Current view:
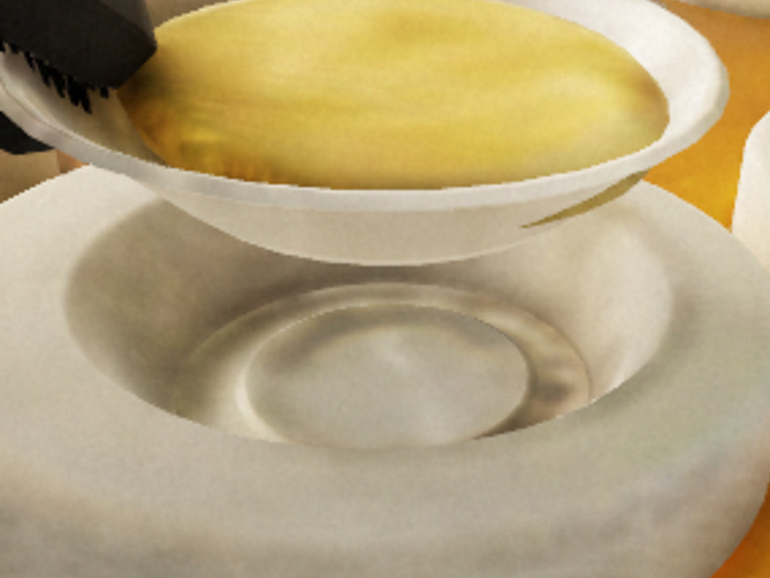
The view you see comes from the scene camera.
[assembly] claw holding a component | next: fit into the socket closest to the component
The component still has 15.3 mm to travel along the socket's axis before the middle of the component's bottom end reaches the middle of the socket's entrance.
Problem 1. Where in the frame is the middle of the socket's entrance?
[387, 273]

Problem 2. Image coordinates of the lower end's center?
[395, 164]

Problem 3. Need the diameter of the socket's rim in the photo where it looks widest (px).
596 px

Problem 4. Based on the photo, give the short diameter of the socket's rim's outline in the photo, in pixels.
285 px

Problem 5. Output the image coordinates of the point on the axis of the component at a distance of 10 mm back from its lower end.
[390, 81]

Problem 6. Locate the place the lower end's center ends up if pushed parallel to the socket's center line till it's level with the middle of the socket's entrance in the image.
[396, 277]

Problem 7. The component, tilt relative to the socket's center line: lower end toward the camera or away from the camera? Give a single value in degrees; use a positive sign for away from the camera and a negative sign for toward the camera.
+2

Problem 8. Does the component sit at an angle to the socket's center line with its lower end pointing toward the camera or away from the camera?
Away

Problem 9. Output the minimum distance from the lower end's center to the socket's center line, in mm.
1 mm
